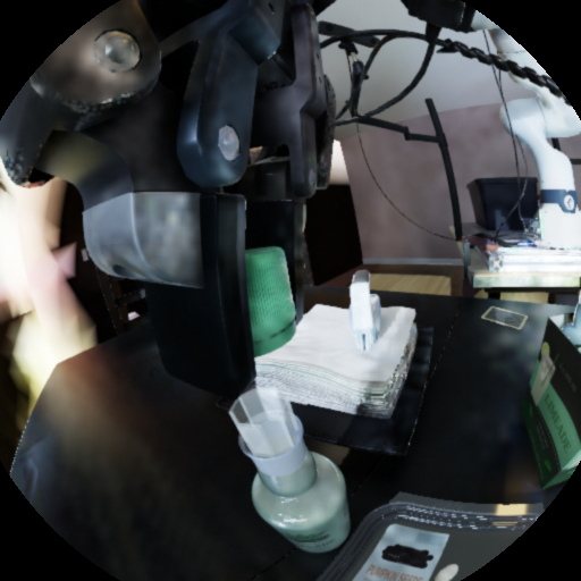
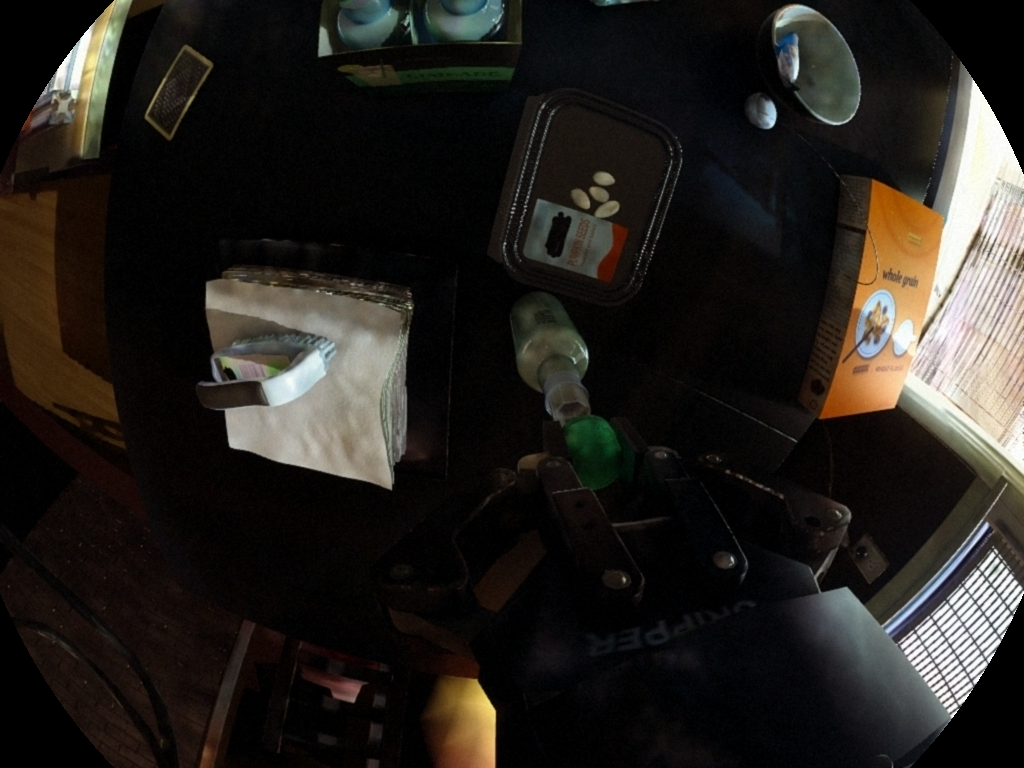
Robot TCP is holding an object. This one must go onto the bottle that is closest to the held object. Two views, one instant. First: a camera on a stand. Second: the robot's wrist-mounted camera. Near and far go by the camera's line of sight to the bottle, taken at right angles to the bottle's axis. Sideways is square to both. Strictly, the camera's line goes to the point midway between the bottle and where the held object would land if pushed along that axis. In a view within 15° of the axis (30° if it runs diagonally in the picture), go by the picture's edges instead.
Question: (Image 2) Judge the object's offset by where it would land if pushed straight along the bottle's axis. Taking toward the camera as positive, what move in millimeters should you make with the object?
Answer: -5.9 mm

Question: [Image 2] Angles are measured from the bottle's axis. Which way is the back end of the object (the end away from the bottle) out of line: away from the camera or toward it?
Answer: Toward it

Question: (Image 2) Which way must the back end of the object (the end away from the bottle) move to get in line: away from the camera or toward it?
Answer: Away from the camera

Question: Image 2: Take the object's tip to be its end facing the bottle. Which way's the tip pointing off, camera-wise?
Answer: Away from the camera.

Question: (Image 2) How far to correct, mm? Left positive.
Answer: 2.2 mm

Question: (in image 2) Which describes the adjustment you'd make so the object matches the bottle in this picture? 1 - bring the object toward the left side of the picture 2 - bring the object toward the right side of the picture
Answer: 1

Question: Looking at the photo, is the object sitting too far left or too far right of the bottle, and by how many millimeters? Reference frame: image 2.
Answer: Too far right, 2.2 mm
